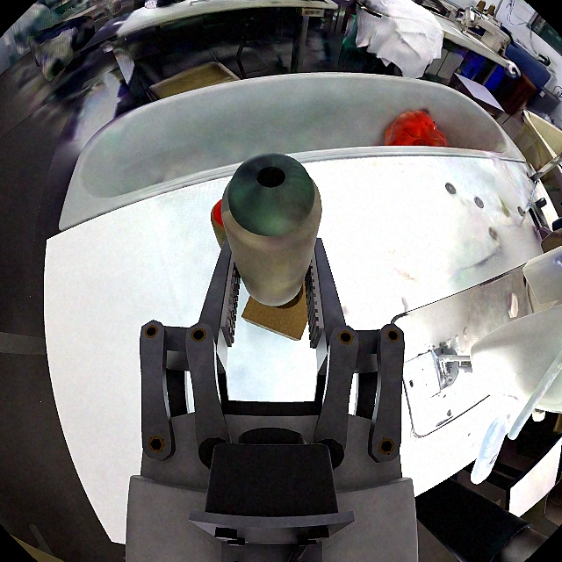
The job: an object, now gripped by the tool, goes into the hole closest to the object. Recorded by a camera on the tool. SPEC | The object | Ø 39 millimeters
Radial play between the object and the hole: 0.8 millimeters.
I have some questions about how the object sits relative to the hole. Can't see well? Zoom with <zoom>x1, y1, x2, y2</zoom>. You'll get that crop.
<zoom>190, 140, 450, 400</zoom>
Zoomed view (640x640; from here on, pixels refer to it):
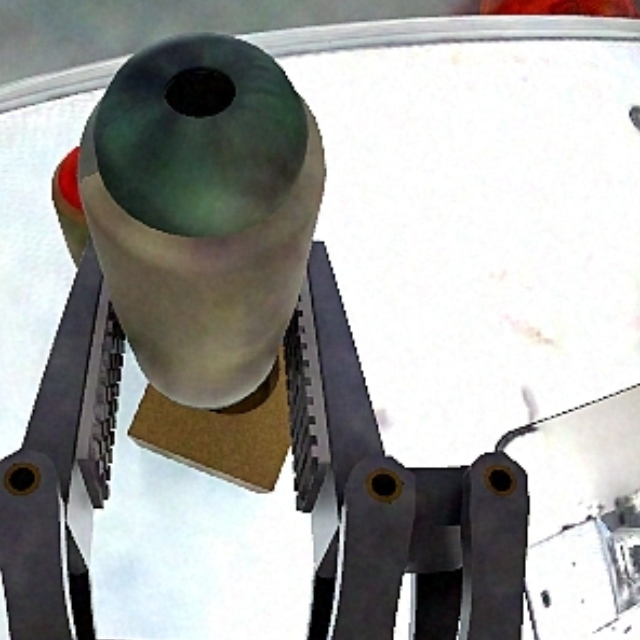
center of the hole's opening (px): (230, 366)
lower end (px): (206, 343)
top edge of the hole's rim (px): (230, 318)
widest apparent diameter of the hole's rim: 99 px
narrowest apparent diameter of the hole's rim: 95 px
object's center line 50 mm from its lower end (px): (204, 283)
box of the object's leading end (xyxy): [139, 281, 272, 409]
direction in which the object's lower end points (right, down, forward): [-0.02, 0.24, 0.97]
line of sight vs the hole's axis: 13.0°
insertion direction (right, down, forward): [-0.05, 0.25, 0.97]

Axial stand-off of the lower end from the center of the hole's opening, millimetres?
Hard to tell when looking along the axis: roughly 77 to 104 mm. A look from the side would help.
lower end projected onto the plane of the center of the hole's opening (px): (202, 394)

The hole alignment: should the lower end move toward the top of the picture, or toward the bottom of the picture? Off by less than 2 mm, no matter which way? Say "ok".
up

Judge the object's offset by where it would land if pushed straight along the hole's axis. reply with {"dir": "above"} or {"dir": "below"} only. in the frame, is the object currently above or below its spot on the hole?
{"dir": "below"}

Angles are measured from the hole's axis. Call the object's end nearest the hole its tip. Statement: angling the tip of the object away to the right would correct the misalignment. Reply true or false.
false
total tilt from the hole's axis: 1.6°
